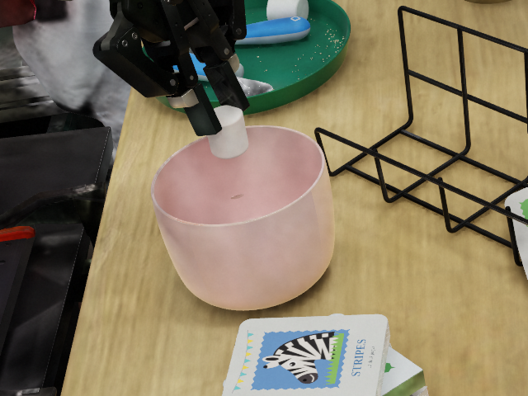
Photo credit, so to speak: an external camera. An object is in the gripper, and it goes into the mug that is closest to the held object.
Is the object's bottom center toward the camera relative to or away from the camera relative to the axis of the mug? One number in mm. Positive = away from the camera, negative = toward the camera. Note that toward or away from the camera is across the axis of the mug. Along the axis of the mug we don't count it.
15.4

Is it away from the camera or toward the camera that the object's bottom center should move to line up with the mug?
Toward

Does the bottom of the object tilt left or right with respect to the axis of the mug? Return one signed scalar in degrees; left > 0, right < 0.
2

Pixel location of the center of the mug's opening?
[238, 178]

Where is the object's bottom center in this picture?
[230, 150]

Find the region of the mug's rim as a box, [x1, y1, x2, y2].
[155, 131, 323, 229]

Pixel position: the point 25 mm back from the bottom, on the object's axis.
[224, 120]

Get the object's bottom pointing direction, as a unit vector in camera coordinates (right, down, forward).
[0.16, 0.83, 0.53]

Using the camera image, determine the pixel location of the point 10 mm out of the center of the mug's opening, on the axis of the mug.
[235, 166]

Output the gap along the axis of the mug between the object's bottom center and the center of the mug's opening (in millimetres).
14.8 mm

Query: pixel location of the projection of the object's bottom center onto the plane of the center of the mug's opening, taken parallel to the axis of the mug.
[234, 167]
